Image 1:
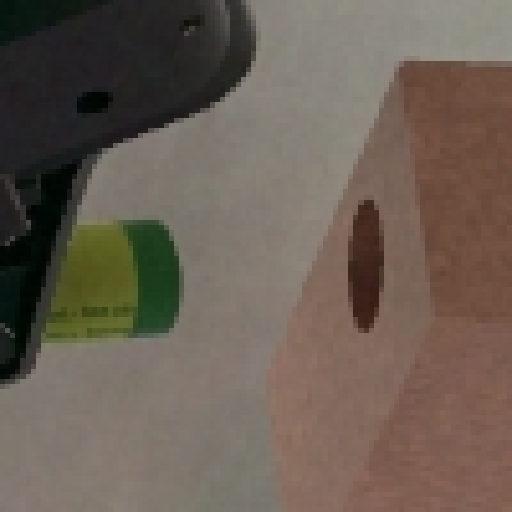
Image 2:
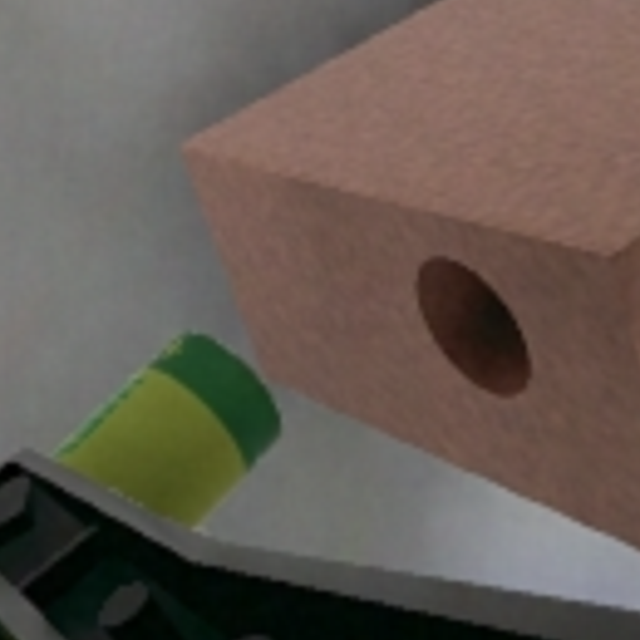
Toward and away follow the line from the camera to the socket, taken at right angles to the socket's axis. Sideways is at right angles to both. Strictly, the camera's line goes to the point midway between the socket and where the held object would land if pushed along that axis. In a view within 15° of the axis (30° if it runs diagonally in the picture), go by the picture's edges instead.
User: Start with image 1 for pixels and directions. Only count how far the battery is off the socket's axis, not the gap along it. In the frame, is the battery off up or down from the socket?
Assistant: down
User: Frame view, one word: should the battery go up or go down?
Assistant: up
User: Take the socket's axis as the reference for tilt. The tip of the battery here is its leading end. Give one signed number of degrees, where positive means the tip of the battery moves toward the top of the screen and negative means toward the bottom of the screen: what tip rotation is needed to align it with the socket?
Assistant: -5
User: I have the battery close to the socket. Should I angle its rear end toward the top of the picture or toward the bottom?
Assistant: Top
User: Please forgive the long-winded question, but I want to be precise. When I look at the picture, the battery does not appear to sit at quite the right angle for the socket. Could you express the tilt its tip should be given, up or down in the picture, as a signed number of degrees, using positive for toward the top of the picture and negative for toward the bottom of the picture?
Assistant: -5°
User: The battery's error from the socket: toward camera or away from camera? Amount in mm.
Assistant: Away from camera, 7.7 mm.
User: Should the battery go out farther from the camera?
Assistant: No
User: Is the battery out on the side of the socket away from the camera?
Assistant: Yes
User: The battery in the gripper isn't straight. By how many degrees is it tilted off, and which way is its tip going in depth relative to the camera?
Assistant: 10°, tip away from the camera
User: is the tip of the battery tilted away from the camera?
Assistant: yes
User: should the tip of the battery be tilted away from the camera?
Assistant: no
